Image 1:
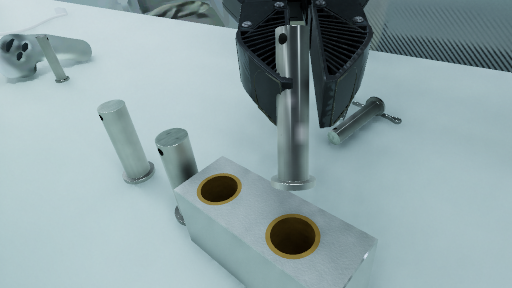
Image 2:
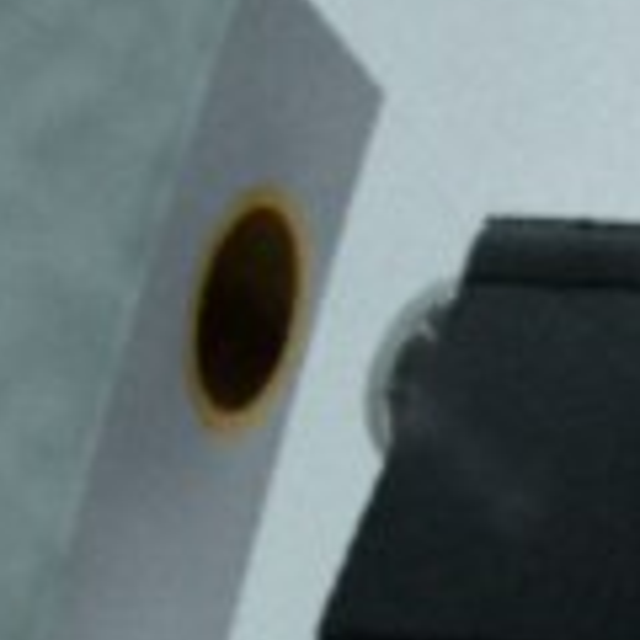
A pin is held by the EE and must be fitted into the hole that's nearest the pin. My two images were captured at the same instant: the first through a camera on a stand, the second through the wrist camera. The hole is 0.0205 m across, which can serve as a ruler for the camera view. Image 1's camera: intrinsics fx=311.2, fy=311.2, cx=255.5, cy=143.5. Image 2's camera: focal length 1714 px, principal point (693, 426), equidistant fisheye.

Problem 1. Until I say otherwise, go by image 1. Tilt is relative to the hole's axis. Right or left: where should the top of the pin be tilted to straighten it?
left

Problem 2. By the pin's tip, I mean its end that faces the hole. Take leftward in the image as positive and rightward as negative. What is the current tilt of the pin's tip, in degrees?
2°

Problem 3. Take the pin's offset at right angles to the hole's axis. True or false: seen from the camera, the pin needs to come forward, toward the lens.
True

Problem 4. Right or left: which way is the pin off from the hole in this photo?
It's off to the right.

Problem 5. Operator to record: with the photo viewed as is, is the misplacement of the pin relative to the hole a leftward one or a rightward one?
Rightward

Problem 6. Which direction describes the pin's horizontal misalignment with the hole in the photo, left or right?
Right

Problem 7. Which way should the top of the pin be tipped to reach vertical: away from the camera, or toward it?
toward

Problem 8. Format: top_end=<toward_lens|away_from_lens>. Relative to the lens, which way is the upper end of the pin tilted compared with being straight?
top_end=away_from_lens
